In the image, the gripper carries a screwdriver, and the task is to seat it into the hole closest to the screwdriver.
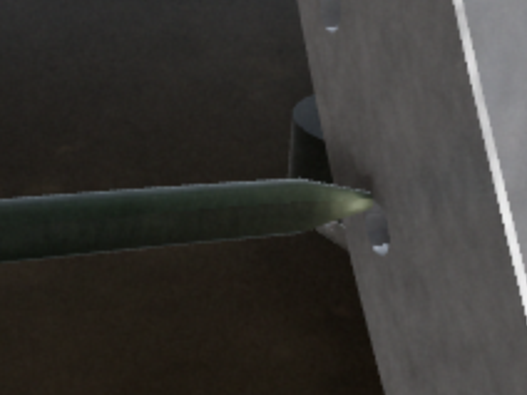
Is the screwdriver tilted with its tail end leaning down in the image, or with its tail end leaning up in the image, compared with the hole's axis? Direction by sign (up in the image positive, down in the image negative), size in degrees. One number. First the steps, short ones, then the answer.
Leading end at [369, 200]
30 mm back along its center line: [115, 220]
If it were straight, that would be at [111, 253]
The difference has a component of 30.2 px up in the image
At about 10.11 px/mm, that's 30.2 / 10.11 = 3.0 mm
Its tail end leans asin(3.0 / 30) = 6° that way, so its leading end points down in the image
Answer: 6
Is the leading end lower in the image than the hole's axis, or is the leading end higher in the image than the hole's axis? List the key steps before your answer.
Leading end at [369, 200], hole at [377, 228]
Gap along the axis ≈ 2.8 mm
Pushed straight in, it lands at [390, 196]
Its miss has a component of 28.2 px up in the image
Scale that way ≈ 8.55 px/mm
Offset = 28.2 / 8.55 = 3.3 mm
Answer: higher
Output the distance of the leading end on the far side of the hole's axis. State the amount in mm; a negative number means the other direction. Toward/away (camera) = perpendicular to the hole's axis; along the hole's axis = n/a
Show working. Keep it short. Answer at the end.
Leading end at [369, 200], hole at [377, 228]
Gap along the axis ≈ 2.8 mm
Pushed straight in, it lands at [390, 196]
Its miss has a component of 19.2 px closer to the camera
Scale that way ≈ 3.52 px/mm
Offset = 19.2 / 3.52 = 5.5 mm
Answer: -5.5
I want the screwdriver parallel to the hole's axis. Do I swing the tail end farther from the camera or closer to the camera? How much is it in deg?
8° farther
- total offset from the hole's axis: 6.4 mm
